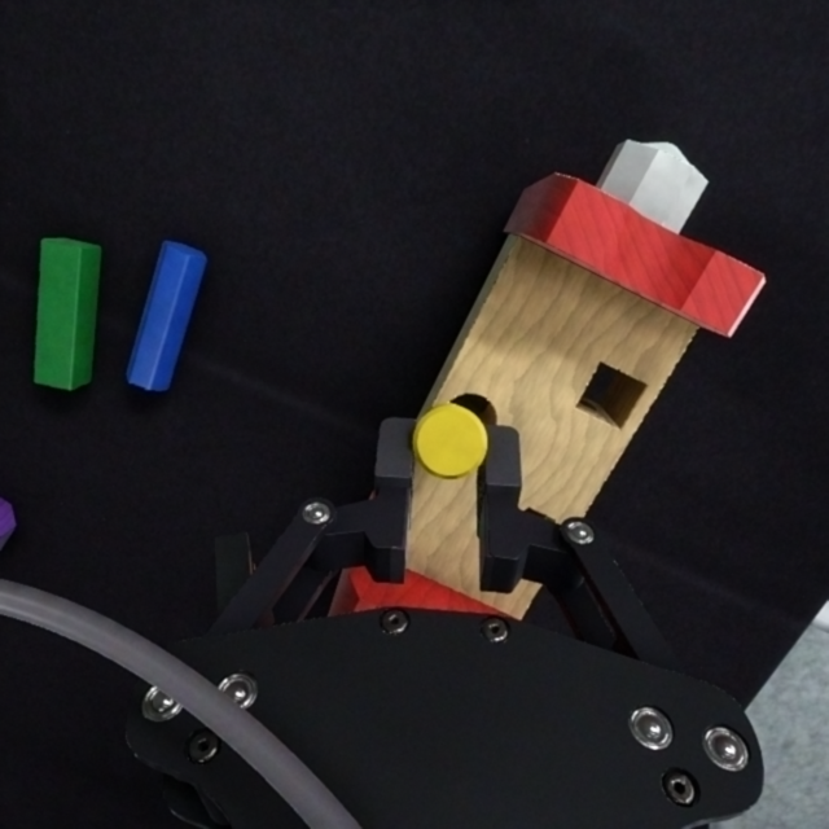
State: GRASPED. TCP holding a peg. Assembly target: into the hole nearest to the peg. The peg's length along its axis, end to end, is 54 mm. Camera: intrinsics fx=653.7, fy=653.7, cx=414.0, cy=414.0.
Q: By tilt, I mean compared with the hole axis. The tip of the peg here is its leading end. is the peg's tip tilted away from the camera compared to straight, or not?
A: yes
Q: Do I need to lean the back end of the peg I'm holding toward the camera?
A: No.
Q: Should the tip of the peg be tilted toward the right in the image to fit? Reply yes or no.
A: yes
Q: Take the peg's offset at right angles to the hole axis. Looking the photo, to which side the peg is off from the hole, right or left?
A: Left
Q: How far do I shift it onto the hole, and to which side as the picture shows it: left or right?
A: 6.9 mm to the right
